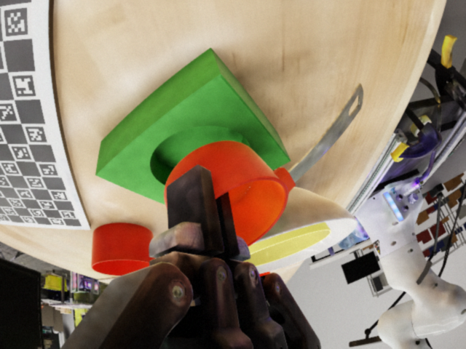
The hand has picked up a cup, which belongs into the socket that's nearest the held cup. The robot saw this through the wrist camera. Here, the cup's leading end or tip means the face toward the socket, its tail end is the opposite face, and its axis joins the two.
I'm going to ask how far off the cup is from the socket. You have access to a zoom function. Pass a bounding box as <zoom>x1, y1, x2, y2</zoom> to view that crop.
<zoom>100, 40, 330, 270</zoom>
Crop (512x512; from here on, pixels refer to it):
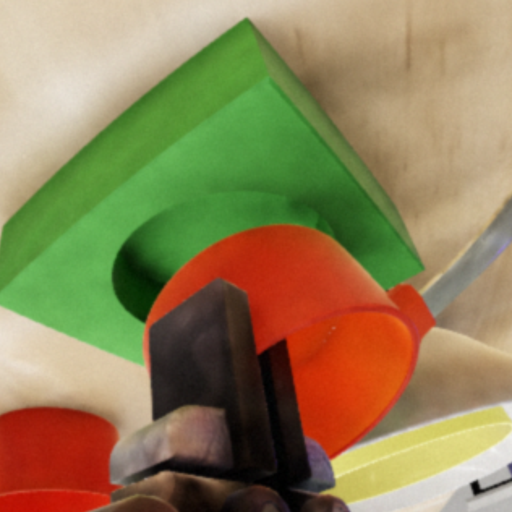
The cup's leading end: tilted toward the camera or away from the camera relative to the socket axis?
away
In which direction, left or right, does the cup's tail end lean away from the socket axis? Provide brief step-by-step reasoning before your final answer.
Leading end at (250, 318)
30 mm back along its center line: (305, 399)
If it were straight, that would be at (272, 421)
The difference has a component of 35.1 px right
At about 4.22 px/mm, that's 35.1 / 4.22 = 8.3 mm
Its tail end leans asin(8.3 / 30) = 16° that way, so its leading end points left
=> right
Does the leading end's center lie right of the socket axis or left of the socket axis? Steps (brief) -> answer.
Leading end at (250, 318), socket at (226, 275)
Gap along the axis ≈ 16.8 mm
Pushed straight in, it lands at (240, 269)
Its miss has a component of 14.7 px right
Scale that way ≈ 3.47 px/mm
Offset = 14.7 / 3.47 = 4.2 mm
=> right
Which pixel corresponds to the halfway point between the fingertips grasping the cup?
(212, 319)
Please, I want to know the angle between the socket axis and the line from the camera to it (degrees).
53°
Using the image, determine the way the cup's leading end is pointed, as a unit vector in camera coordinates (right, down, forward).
[-0.48, -0.61, 0.64]
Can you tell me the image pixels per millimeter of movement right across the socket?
3.5
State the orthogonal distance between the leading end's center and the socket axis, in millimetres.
4.5 mm
